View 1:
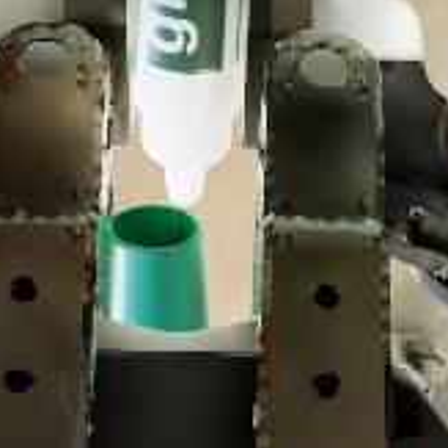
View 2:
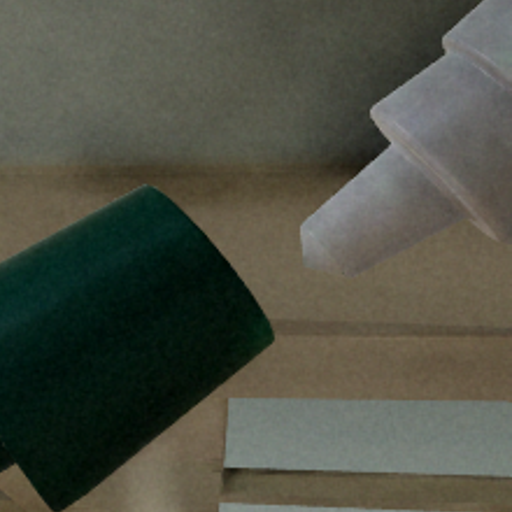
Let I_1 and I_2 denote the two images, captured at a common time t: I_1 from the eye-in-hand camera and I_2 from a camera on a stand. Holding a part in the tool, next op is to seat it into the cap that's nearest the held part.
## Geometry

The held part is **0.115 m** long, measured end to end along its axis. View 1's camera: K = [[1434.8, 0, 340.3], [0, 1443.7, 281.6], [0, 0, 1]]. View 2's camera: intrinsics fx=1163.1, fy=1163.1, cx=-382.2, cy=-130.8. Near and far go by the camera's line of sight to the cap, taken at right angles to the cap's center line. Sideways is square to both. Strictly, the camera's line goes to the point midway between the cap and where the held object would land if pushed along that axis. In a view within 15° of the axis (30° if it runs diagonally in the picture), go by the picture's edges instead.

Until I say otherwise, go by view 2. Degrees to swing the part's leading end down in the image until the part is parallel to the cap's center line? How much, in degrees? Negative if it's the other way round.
-1

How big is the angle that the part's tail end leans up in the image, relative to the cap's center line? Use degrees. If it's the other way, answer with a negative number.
1

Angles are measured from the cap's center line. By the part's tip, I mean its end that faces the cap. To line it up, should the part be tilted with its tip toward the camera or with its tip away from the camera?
Tilt it 13° with its tip toward the camera.

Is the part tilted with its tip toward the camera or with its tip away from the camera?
It's tilted 13° with its tip away from the camera.

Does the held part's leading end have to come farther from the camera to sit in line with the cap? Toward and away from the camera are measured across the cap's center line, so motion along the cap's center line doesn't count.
Yes
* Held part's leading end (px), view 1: (184, 204)
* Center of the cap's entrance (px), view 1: (153, 226)
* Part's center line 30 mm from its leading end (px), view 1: (190, 41)
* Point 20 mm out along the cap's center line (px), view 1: (154, 108)
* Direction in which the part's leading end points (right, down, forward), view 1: [-0.11, 0.70, 0.70]
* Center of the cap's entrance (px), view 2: (208, 259)
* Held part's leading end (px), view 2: (303, 266)
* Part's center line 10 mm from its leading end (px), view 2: (410, 192)
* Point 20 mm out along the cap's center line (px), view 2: (406, 128)
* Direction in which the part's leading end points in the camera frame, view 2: [-0.72, 0.66, 0.22]
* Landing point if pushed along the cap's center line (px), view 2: (249, 301)
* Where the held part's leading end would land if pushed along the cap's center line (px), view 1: (183, 234)
